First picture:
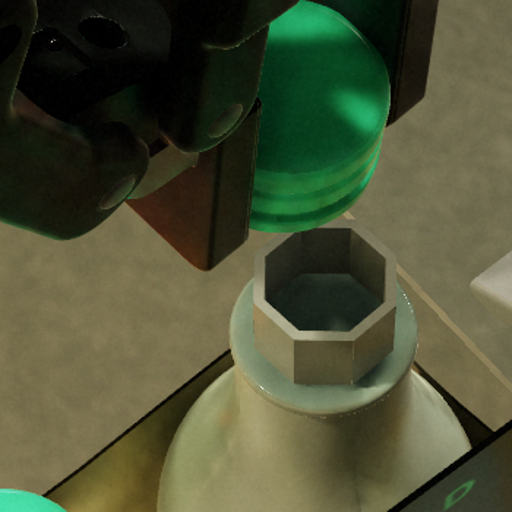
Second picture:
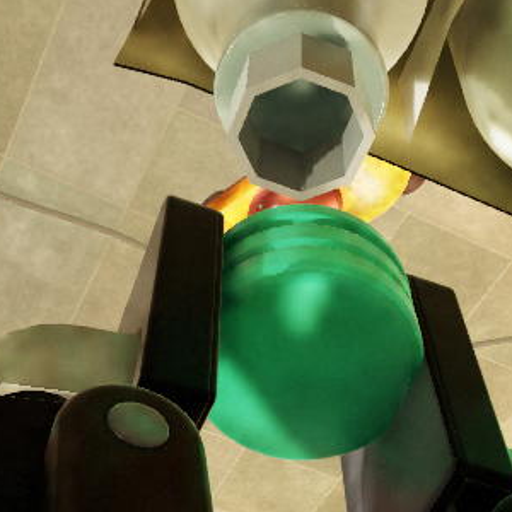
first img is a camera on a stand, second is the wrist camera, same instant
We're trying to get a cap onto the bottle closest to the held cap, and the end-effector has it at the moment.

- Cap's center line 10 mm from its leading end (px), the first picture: (283, 105)
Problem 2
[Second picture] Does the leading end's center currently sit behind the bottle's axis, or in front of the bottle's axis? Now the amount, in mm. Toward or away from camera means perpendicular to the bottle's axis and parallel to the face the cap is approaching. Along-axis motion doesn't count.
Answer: 7.0 mm behind
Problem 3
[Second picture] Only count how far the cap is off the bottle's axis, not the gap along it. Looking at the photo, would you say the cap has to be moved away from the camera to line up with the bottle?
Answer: No
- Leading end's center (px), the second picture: (300, 299)
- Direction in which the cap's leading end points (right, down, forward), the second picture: [-0.02, -0.51, 0.86]
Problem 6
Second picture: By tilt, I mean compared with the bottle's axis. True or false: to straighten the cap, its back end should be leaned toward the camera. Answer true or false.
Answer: false
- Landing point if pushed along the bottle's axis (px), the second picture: (300, 181)
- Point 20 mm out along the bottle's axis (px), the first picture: (327, 197)
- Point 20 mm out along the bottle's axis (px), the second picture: (300, 214)
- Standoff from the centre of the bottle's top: 27.8 mm
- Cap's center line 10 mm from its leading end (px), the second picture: (304, 345)
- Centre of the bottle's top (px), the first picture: (325, 278)
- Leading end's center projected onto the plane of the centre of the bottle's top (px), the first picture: (277, 260)
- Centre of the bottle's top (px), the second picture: (300, 136)
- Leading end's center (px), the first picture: (276, 144)
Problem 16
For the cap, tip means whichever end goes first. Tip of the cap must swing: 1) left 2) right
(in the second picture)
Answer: 2
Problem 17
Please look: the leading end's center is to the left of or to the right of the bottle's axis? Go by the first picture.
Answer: Left
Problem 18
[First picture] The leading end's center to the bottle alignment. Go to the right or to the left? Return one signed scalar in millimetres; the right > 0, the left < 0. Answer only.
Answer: 6.4
